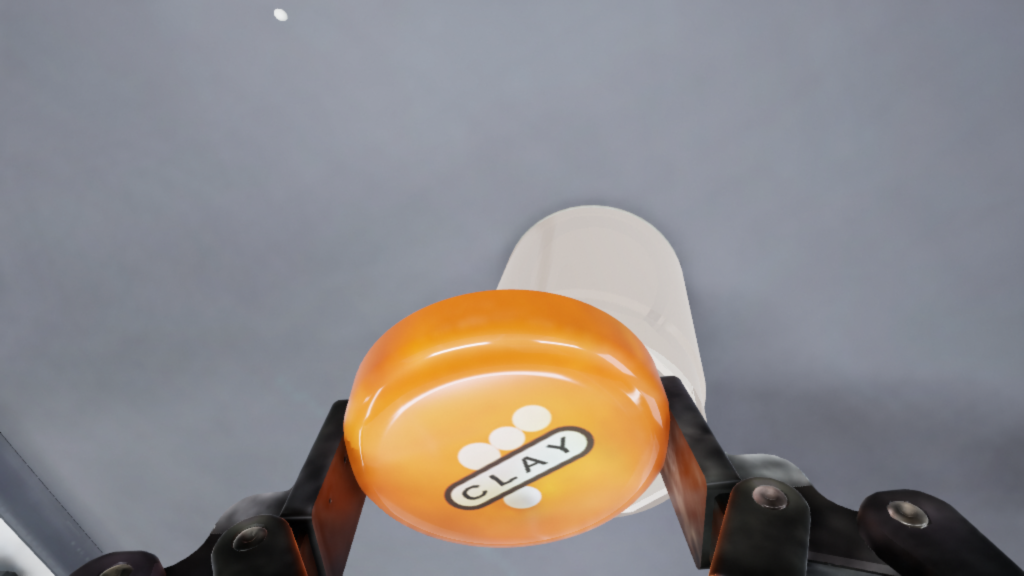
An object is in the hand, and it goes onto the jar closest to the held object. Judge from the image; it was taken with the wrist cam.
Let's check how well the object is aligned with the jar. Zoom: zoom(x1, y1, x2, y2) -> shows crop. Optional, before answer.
zoom(250, 16, 810, 576)
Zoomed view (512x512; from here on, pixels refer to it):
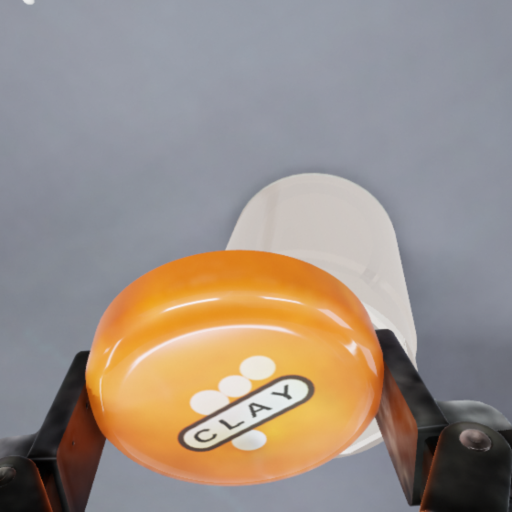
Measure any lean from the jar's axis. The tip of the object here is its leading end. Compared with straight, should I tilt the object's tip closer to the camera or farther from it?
Farther from the camera.
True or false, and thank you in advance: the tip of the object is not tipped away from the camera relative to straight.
True
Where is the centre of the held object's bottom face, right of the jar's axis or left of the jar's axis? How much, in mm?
left, 18 mm
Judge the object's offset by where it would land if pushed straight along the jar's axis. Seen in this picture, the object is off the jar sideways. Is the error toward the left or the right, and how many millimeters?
Toward the left, 18 mm
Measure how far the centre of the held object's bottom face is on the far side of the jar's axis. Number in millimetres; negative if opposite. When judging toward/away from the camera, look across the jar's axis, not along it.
-15
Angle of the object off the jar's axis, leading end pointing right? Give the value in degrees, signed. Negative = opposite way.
-13
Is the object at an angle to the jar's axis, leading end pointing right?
no
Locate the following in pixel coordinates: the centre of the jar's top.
(298, 380)
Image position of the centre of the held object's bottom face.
(235, 361)
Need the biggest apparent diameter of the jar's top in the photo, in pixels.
222 px
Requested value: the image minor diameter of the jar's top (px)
166 px
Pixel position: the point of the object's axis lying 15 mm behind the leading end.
(237, 409)
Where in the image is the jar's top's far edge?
(282, 454)
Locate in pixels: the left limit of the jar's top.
(192, 358)
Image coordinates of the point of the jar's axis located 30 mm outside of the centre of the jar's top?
(289, 466)
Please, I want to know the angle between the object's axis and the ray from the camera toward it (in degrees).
48°
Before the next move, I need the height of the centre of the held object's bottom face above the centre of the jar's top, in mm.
14 mm
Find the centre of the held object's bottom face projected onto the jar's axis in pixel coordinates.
(294, 416)
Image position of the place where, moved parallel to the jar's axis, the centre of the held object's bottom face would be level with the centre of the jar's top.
(244, 328)
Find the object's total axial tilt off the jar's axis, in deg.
14°
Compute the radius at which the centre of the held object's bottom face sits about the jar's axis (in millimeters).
23 mm
